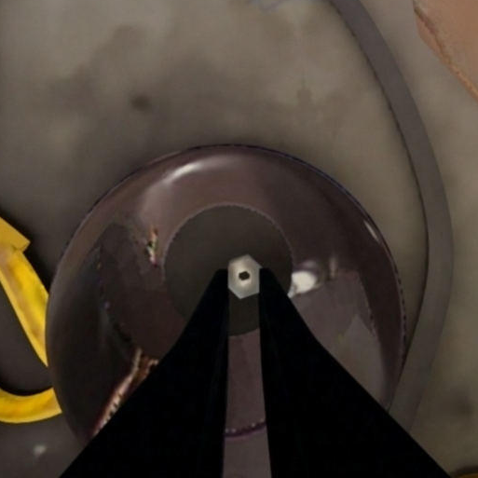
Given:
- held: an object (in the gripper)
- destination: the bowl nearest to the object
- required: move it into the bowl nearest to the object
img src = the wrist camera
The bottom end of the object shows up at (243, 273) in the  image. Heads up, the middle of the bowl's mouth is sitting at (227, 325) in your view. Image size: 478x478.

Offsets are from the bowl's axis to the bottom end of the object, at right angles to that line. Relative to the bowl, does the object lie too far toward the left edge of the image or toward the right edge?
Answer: It lies too far toward the right edge.
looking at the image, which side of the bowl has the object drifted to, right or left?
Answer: right
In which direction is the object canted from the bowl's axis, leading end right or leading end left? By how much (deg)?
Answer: 0 degrees
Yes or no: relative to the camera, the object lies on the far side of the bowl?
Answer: No
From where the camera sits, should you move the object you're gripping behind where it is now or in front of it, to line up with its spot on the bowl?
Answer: Behind
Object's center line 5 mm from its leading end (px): (244, 278)
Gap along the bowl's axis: 0.19 cm
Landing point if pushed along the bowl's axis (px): (243, 270)
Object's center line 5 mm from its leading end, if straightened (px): (244, 279)
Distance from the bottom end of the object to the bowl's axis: 1.60 cm
